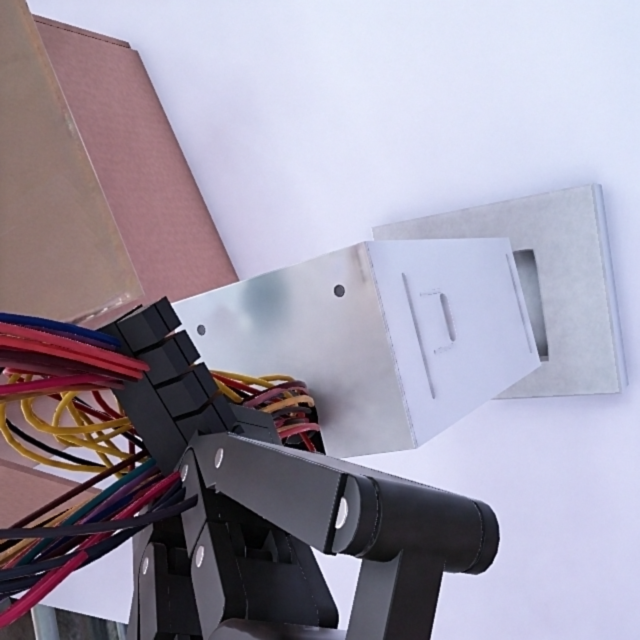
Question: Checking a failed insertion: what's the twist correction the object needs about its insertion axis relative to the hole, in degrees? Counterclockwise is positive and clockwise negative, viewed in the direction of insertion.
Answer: -6°
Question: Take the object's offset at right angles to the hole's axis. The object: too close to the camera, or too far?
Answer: Too close
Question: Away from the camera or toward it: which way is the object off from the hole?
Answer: toward
